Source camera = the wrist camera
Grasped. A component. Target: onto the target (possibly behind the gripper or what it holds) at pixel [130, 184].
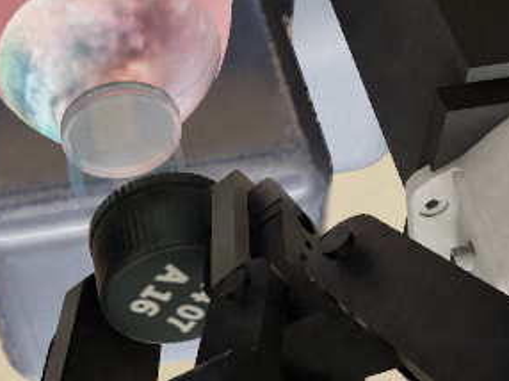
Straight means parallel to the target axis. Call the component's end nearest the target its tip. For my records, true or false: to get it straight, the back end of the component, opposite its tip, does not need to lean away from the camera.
False
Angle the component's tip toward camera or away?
toward
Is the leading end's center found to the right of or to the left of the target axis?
right
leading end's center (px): [164, 228]
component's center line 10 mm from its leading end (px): [172, 264]
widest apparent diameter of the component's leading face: 153 px
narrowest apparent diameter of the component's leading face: 107 px
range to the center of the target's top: 20.9 cm
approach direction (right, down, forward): [-0.14, -0.79, 0.60]
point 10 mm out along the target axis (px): [136, 220]
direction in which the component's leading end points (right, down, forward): [-0.15, -0.72, 0.68]
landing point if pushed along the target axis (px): [154, 178]
